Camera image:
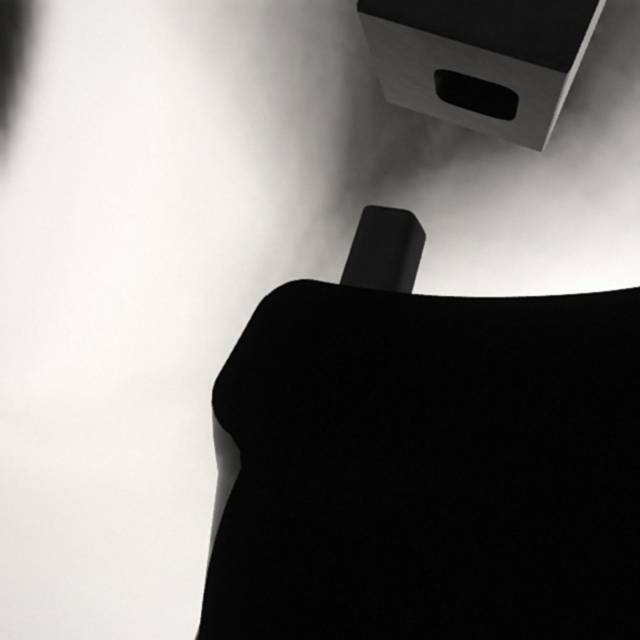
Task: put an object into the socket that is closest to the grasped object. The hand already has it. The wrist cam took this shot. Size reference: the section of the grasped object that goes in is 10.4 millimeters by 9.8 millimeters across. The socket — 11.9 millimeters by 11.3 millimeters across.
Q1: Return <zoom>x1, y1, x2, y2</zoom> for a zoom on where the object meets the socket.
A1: <zoom>260, 10, 580, 330</zoom>
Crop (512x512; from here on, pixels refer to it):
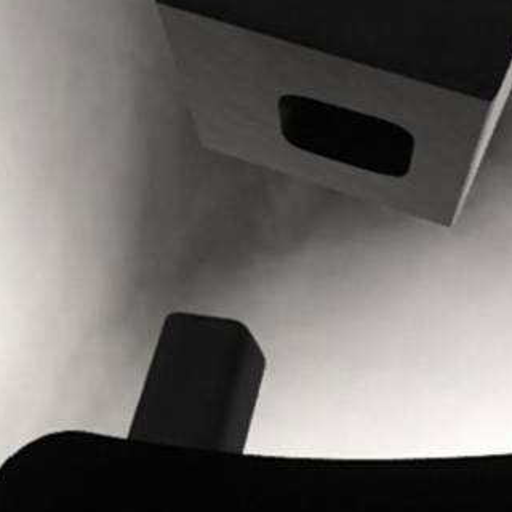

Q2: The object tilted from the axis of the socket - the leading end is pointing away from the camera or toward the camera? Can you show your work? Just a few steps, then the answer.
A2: If it were straight, the object would be seen about 81° from end-on
It's seen about 74° from end-on
Its rear end leans 81 - 74 = 7° toward the camera, so its leading end points away from the camera
Answer: away

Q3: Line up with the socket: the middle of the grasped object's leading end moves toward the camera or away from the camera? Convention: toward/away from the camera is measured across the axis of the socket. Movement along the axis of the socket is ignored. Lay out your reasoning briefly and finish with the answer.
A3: Leading end at (220, 332), socket at (344, 137)
Gap along the axis ≈ 16.8 mm
Pushed straight in, it lands at (292, 157)
Its miss has a component of 37.5 px away from the camera
Scale that way ≈ 4.07 px/mm
Offset = 37.5 / 4.07 = 9.2 mm
Answer: toward

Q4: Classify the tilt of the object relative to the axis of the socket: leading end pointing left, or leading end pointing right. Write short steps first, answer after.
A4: Leading end at (220, 332)
10 mm back along its center line: (189, 437)
If it were straight, that would be at (178, 434)
The difference has a component of 11.5 px right
At about 11.17 px/mm, that's 11.5 / 11.17 = 1.0 mm
Its rear end leans asin(1.0 / 10) = 6° that way, so its leading end points left
Answer: left

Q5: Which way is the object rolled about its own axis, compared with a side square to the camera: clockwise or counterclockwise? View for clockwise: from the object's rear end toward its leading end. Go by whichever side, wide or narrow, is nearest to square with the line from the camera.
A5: counterclockwise

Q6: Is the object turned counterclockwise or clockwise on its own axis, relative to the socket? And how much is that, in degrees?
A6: 13 degrees counterclockwise

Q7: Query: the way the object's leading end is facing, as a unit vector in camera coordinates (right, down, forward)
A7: [0.29, -0.95, 0.11]

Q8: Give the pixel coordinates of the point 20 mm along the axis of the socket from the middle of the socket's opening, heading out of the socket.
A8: (250, 366)

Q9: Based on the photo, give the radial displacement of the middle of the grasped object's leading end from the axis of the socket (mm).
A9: 9.8
